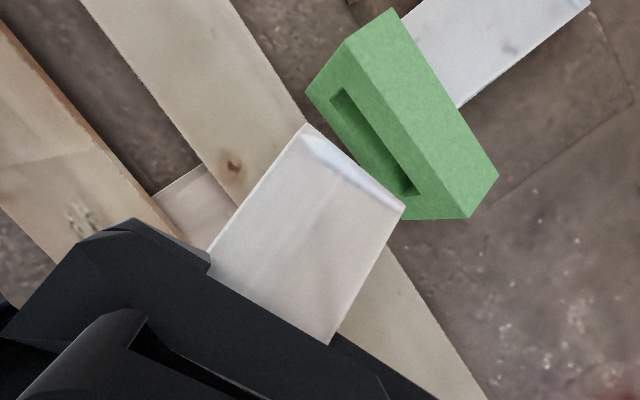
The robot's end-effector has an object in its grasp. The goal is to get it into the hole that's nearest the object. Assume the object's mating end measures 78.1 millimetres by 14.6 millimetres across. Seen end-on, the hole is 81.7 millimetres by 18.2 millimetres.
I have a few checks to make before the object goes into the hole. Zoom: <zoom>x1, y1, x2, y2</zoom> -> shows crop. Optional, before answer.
<zoom>200, 60, 510, 370</zoom>
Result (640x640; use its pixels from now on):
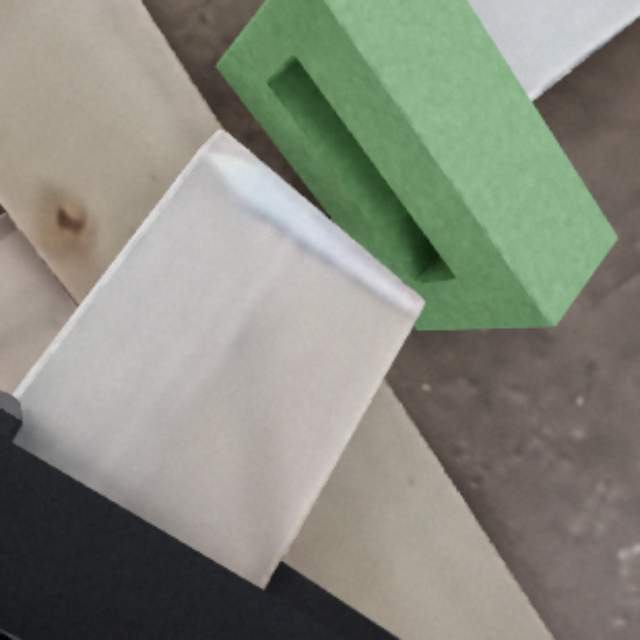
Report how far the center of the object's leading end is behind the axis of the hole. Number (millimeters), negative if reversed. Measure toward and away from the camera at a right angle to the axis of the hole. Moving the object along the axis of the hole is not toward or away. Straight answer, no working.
-2
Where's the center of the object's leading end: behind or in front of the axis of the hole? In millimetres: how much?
In front, 2 mm
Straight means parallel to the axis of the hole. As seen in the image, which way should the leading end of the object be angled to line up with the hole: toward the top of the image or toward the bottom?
bottom
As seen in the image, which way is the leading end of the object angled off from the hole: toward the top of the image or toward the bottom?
top
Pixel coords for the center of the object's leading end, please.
(320, 223)
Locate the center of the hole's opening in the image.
(361, 180)
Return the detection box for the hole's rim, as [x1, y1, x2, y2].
[265, 53, 457, 284]
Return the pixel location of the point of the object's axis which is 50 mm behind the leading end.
(227, 369)
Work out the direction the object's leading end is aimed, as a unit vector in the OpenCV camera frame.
[0.53, -0.80, 0.29]
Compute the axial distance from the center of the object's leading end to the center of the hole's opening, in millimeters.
22 mm
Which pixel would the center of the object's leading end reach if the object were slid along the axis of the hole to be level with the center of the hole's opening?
(366, 179)
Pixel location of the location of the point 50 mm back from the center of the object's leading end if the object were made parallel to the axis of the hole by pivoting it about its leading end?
(198, 342)
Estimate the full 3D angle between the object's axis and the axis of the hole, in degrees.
13 degrees
